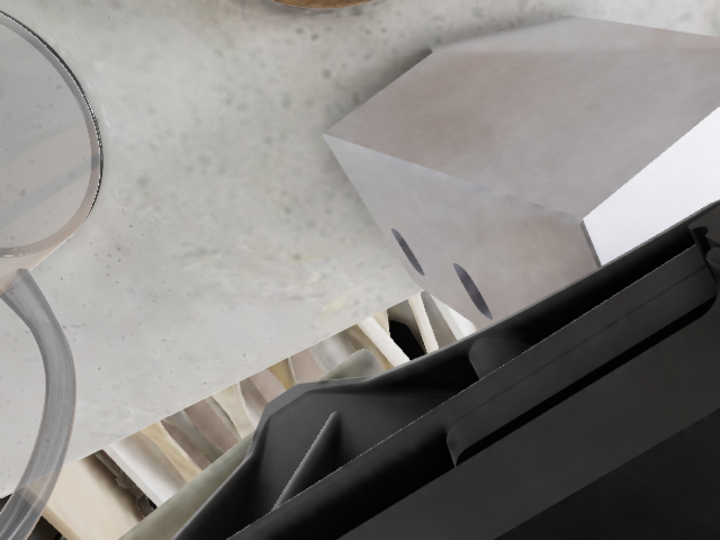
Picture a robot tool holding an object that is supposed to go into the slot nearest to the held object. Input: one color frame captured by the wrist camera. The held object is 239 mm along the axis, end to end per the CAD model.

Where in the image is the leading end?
[382, 368]
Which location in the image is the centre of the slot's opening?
[473, 291]
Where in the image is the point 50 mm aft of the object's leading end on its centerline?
[231, 483]
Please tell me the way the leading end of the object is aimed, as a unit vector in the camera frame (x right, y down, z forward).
[0.80, -0.59, 0.15]
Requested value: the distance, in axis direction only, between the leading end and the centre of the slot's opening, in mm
35.4 mm
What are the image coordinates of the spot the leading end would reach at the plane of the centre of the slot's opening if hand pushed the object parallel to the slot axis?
[478, 288]
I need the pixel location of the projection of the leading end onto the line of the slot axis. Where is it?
[379, 368]
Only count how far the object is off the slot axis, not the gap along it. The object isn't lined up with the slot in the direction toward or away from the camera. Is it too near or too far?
Too near
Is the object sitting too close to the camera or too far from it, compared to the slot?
Too close
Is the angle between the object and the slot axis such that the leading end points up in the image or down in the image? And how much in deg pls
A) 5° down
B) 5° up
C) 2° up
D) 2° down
D
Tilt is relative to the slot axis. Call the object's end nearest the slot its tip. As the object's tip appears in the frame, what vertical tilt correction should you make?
Tip tilted up
